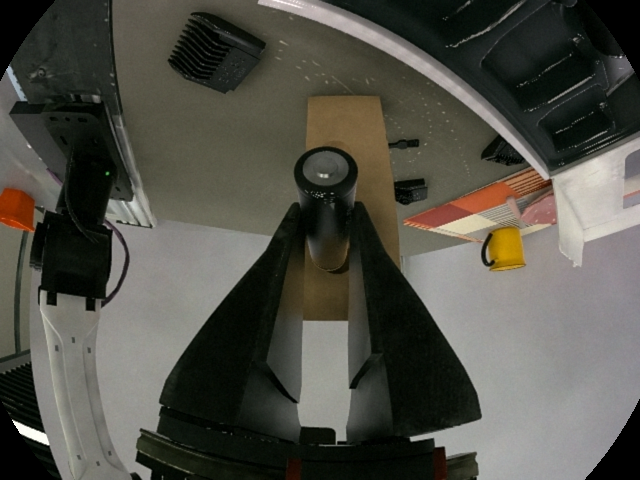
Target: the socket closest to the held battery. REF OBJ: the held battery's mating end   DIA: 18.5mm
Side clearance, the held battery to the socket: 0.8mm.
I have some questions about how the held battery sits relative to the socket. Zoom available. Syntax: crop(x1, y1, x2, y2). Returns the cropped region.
crop(300, 190, 430, 320)
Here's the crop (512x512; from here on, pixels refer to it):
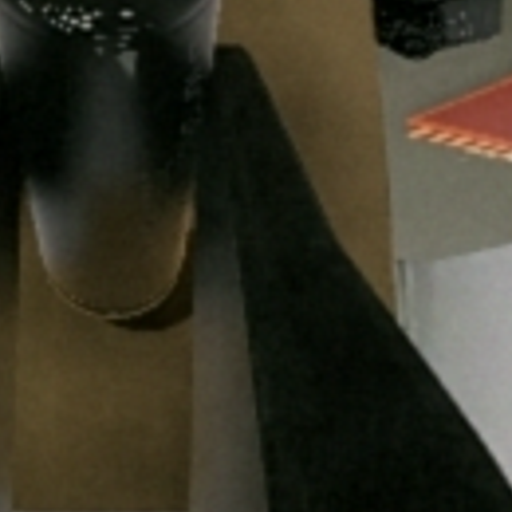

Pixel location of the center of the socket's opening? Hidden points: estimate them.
x=145, y=256

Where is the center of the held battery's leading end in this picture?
x=113, y=252

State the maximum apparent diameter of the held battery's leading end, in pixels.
139

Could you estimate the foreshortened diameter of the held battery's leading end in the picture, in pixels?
130

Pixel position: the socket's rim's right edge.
x=221, y=255

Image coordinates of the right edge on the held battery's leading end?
x=183, y=252

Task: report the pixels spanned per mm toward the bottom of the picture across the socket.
7.4

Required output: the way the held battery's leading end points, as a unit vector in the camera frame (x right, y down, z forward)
[0.04, 0.40, 0.91]

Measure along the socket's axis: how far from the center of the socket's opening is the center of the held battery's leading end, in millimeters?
Can't tell exactly from nearly end-on: about 0 to 4 mm. A side view would help.

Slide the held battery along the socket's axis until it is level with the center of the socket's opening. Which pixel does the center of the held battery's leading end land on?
x=113, y=256

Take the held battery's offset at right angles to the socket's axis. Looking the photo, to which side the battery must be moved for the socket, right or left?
Right

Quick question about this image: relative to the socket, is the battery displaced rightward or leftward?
It's displaced leftward.

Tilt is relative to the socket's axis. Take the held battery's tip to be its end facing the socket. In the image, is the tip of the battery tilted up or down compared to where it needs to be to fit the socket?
down

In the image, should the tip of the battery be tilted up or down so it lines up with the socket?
up

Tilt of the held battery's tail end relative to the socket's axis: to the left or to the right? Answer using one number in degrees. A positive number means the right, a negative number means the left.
1

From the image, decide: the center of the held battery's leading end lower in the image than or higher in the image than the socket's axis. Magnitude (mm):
0.1 mm higher
